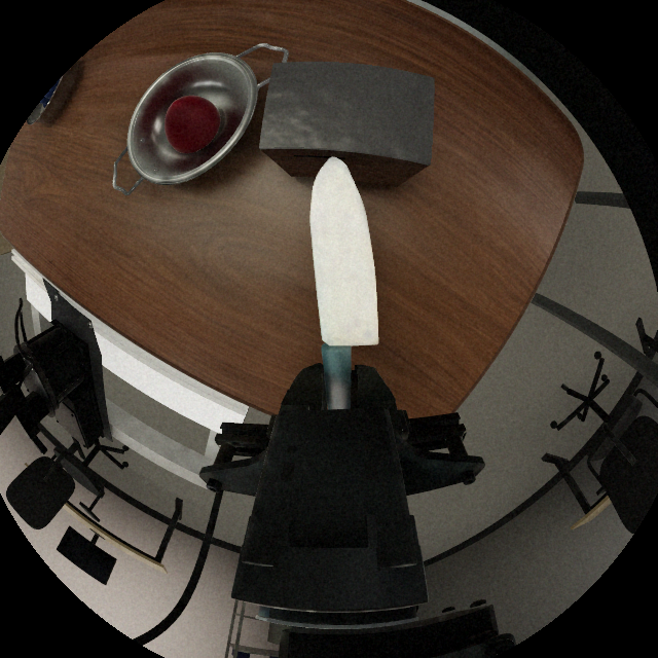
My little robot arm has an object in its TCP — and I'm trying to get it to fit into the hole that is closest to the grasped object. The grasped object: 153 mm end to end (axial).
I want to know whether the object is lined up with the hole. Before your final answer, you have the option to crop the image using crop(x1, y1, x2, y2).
crop(200, 100, 440, 340)
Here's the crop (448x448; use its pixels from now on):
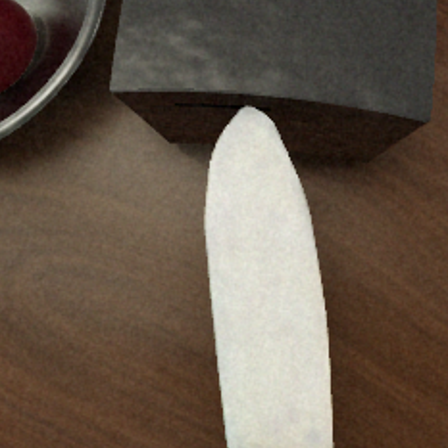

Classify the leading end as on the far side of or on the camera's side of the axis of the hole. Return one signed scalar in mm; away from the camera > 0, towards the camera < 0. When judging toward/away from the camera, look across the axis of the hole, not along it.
-10

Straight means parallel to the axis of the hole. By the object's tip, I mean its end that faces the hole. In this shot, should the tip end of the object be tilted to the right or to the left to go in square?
It should be tilted to the right.
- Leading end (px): (248, 106)
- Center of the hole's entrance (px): (222, 106)
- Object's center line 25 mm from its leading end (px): (256, 213)
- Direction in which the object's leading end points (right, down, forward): [-0.07, -0.92, -0.38]
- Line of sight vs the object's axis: 74°
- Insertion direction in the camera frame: [0.10, -0.91, -0.39]
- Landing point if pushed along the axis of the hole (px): (249, 97)
